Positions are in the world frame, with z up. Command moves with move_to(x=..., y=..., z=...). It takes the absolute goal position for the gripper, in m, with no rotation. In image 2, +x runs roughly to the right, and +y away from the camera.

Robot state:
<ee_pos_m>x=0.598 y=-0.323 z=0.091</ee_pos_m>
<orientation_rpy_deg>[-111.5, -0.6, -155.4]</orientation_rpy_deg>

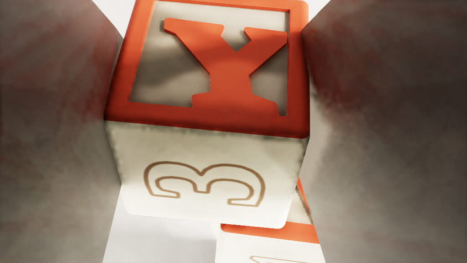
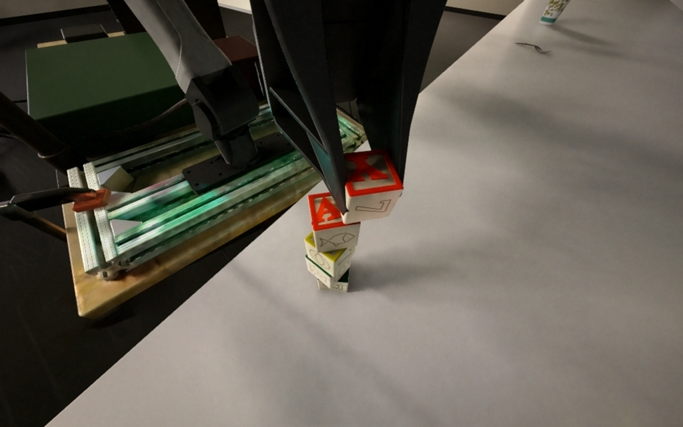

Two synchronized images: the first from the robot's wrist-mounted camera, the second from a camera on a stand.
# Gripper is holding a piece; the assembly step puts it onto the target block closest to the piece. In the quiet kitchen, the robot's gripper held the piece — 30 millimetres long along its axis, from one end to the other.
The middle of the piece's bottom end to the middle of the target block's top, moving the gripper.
move_to(x=0.580, y=-0.328, z=0.089)
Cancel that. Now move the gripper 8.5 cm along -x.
move_to(x=0.513, y=-0.323, z=0.091)
